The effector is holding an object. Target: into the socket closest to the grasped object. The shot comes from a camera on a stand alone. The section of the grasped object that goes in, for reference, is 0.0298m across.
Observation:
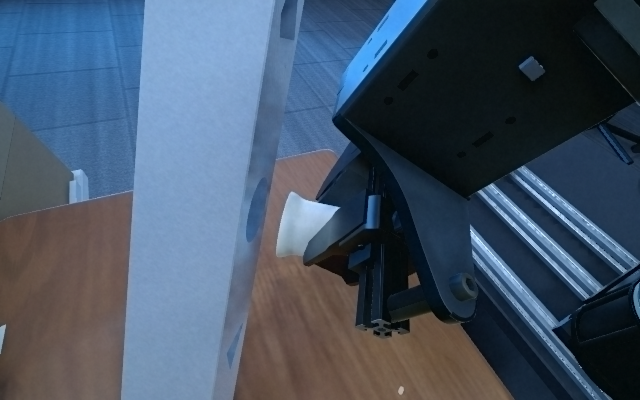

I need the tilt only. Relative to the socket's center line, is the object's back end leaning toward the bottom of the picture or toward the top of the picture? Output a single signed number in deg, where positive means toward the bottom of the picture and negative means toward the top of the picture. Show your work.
Leading end at x=284, y=223
10 mm back along its center line: x=306, y=228
If it were straight, that would be at x=306, y=228
The difference has a component of 0.4 px toward the top of the picture
At about 2.23 px/mm, that's 0.4 / 2.23 = 0.2 mm
Its back end leans asin(0.2 / 10) = 1° that way, so its leading end points toward the bottom of the picture
Answer: -1

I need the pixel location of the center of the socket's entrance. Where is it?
x=257, y=209

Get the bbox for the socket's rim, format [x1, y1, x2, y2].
[246, 177, 267, 242]

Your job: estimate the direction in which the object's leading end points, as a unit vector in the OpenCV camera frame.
[-0.98, -0.20, 0.02]

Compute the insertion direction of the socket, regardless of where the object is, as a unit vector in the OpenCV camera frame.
[-0.98, -0.22, 0.01]

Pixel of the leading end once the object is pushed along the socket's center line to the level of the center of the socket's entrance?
x=254, y=216
